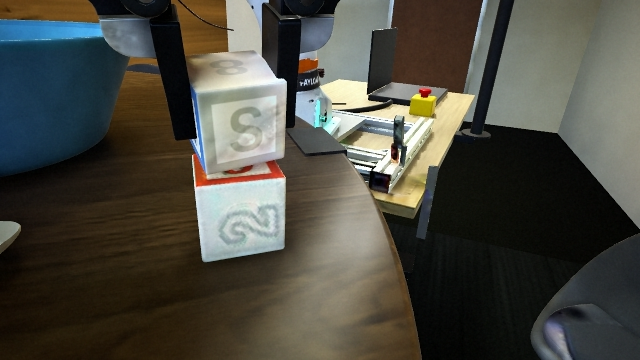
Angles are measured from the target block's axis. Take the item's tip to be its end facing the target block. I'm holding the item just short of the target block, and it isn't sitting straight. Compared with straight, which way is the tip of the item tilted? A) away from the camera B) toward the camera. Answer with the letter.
A
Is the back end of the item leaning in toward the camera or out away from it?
toward
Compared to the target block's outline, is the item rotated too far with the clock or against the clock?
against
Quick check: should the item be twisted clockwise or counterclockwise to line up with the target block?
clockwise
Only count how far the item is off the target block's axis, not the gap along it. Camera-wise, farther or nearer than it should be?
Farther
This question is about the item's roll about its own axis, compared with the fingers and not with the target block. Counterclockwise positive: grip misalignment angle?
+8°
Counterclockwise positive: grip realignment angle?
-8°
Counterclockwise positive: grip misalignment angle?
+8°
